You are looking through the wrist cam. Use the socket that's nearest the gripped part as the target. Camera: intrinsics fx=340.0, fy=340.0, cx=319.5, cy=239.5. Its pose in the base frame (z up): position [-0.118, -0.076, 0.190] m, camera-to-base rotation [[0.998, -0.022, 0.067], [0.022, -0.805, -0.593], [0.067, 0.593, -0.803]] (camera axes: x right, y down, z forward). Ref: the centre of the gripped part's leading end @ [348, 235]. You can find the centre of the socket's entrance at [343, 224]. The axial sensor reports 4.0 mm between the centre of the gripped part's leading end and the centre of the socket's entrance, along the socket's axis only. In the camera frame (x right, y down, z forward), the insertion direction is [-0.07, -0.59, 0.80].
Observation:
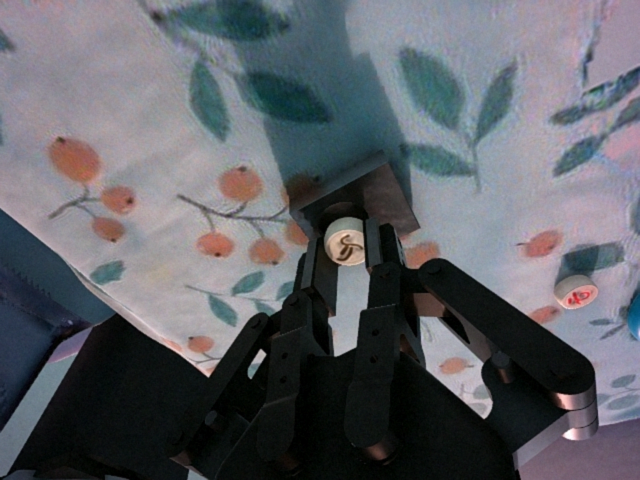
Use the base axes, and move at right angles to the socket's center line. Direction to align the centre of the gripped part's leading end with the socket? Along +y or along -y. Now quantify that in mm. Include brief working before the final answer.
Move right ≈ -1.3 mm, along [0.97, 0.25, 0.00]
Move to the far side ≈ -4.9 mm, along [0.25, -0.97, 0.00]
y: -1.3 × 0.25 + -4.9 × -0.97 = 4.4 mm
Final answer: +y, 4.4 mm

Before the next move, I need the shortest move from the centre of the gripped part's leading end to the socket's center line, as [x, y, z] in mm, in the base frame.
[-2.5, 4.5, 0.0]

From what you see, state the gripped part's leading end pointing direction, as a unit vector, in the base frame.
[0.13, 0.03, -0.99]

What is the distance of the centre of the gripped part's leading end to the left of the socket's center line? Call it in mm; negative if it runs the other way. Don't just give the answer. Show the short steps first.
Leading end at [348, 235], socket at [343, 224]
Gap along the axis ≈ 4.0 mm
Pushed straight in, it lands at [347, 231]
Its miss has a component of 2.4 px right
Scale that way ≈ 1.88 px/mm
Offset = 2.4 / 1.88 = 1.3 mm
Final answer: -1.3

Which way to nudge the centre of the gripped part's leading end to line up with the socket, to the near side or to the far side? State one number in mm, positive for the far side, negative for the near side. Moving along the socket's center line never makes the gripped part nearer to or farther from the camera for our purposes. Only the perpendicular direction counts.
-4.9

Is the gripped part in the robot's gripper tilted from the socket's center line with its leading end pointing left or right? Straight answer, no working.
Right

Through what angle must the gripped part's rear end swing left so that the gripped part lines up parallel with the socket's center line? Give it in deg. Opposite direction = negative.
-8

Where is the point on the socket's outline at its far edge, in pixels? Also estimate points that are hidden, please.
[348, 244]

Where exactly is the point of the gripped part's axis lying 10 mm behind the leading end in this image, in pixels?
[348, 247]

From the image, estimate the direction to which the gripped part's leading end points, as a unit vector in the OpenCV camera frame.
[0.07, -0.61, 0.79]

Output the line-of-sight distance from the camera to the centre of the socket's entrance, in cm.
18.0 cm
